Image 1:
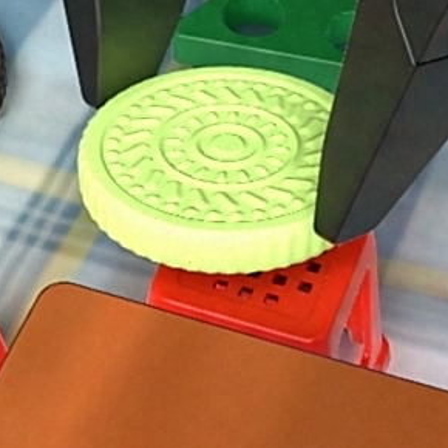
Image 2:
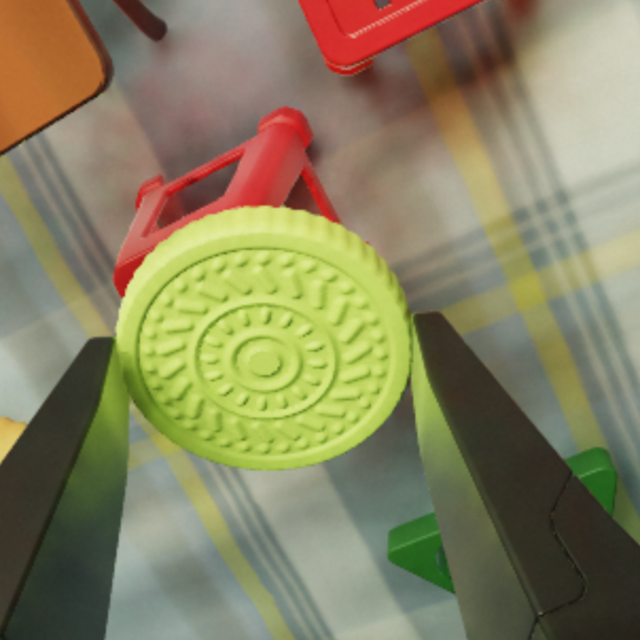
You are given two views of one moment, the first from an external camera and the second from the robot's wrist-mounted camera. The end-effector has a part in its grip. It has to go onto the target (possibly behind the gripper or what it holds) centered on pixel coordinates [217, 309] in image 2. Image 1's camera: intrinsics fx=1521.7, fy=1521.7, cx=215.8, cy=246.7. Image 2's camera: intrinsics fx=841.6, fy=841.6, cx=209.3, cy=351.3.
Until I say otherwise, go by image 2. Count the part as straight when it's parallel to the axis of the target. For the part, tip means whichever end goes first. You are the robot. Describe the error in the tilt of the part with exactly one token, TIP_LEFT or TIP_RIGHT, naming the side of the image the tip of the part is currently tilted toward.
TIP_LEFT
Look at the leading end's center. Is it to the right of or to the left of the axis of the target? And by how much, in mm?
8.5 mm right
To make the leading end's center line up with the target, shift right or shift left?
left
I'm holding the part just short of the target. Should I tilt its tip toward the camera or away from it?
Away from the camera.
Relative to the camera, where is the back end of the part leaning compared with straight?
Away from the camera
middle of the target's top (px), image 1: (263, 250)
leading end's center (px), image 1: (226, 183)
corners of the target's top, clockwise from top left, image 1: (207, 162), (379, 208), (325, 349), (140, 295)
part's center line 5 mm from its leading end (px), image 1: (227, 156)
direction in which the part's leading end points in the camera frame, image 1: [-0.02, 0.78, 0.62]
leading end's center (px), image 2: (264, 334)
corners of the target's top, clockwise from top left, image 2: (101, 270), (250, 194), (334, 349), (188, 409)
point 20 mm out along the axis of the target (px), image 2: (188, 365)
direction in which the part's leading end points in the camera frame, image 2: [0.06, -0.58, 0.82]
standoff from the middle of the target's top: 7.5 mm
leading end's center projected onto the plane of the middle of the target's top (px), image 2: (271, 315)
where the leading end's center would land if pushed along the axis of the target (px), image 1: (225, 216)
